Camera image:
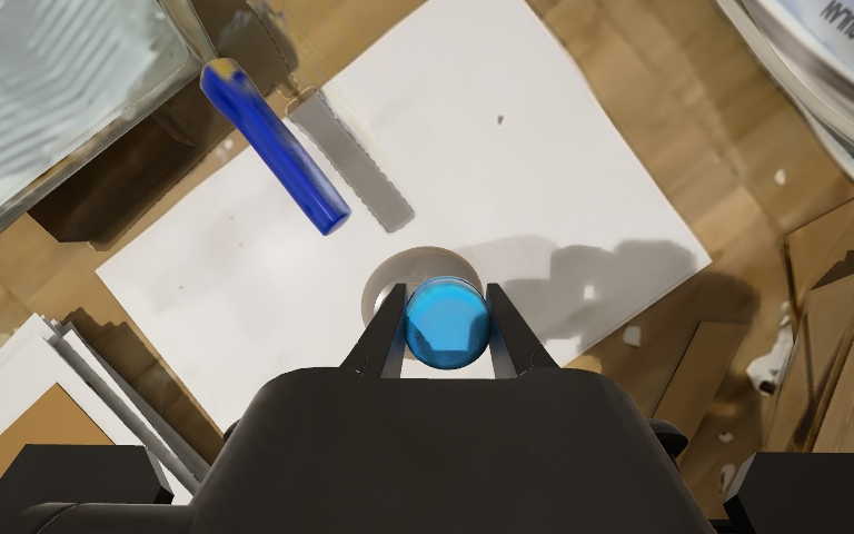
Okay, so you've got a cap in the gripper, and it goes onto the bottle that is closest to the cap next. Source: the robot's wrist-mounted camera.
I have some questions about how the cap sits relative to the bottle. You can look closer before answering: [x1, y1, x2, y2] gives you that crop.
[300, 180, 560, 440]
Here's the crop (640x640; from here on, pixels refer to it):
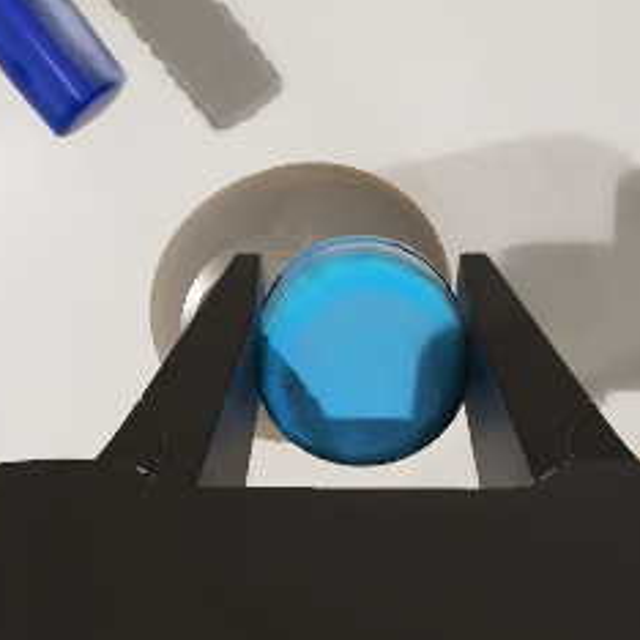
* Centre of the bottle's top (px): (270, 340)
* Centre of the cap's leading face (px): (360, 336)
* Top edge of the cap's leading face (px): (361, 234)
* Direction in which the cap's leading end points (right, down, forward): [0.02, -0.13, 0.99]
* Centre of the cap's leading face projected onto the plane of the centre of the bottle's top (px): (360, 331)
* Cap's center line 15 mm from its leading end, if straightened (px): (361, 357)
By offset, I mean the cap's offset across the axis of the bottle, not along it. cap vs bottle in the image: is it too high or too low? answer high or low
high
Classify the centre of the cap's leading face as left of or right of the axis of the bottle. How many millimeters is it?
Right, 14 mm
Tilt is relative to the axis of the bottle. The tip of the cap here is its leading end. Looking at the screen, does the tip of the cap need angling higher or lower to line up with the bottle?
Lower
